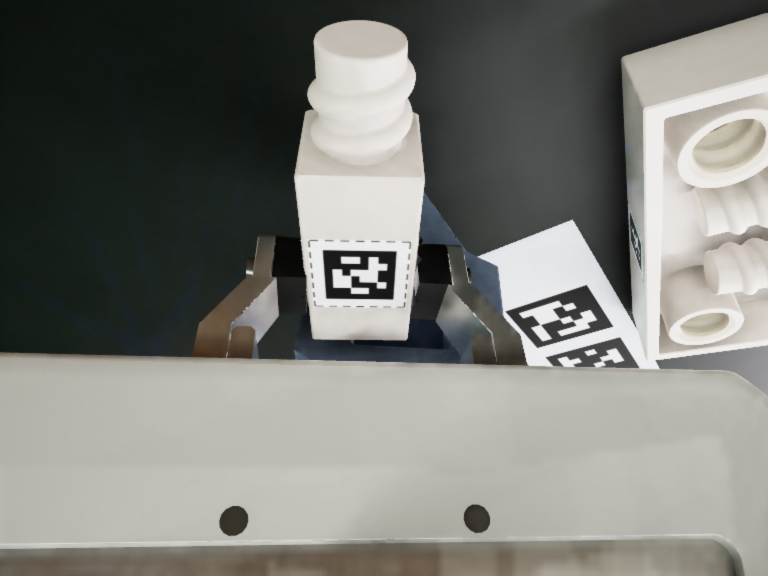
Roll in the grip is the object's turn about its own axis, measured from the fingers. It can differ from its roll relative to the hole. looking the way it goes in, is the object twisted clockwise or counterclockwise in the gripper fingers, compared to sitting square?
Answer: clockwise
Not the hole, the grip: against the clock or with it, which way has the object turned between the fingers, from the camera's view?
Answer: with
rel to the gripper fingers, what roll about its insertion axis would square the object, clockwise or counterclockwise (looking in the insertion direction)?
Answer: counterclockwise
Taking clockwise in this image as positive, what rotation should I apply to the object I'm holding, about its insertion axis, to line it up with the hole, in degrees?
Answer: +3°
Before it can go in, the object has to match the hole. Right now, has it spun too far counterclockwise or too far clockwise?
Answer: counterclockwise
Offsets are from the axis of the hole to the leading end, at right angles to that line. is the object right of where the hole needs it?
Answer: no
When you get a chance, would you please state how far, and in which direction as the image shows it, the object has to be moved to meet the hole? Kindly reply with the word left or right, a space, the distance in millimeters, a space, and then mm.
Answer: right 14 mm
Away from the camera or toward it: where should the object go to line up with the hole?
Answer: Away from it
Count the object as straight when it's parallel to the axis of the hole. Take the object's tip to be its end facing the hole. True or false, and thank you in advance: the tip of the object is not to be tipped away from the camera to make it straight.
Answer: False
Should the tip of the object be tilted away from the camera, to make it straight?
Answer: Yes
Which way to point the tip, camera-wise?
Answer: Away from the camera.
